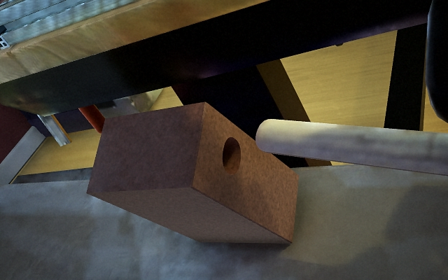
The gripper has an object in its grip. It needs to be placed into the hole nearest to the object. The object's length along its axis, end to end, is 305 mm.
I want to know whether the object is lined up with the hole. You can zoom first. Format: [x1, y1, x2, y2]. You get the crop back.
[210, 70, 370, 230]
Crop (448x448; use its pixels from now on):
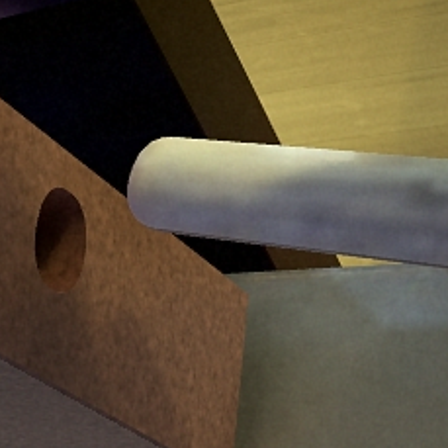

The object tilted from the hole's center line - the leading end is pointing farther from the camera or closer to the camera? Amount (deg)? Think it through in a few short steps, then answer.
If it were straight, the object would be seen about 60° from end-on
It's seen about 57° from end-on
Its rear end leans 60 - 57 = 3° closer to the camera, so its leading end points farther from the camera
Final answer: 3° farther

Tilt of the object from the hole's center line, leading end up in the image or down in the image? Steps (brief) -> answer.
Leading end at [138, 181]
20 mm back along its center line: [290, 197]
If it were straight, that would be at [294, 163]
The difference has a component of 33.3 px down in the image
At about 9.08 px/mm, that's 33.3 / 9.08 = 3.7 mm
Its rear end leans asin(3.7 / 20) = 11° that way, so its leading end points up in the image
Final answer: Up

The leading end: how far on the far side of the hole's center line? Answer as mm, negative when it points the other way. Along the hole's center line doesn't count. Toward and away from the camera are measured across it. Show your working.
Leading end at [138, 181], hole at [61, 240]
Gap along the axis ≈ 11.1 mm
Pushed straight in, it lands at [59, 190]
Its miss has a component of 3.5 px farther from the camera
Scale that way ≈ 4.43 px/mm
Offset = 3.5 / 4.43 = 0.8 mm
Final answer: 0.8
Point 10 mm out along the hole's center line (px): [132, 233]
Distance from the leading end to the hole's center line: 6.1 mm
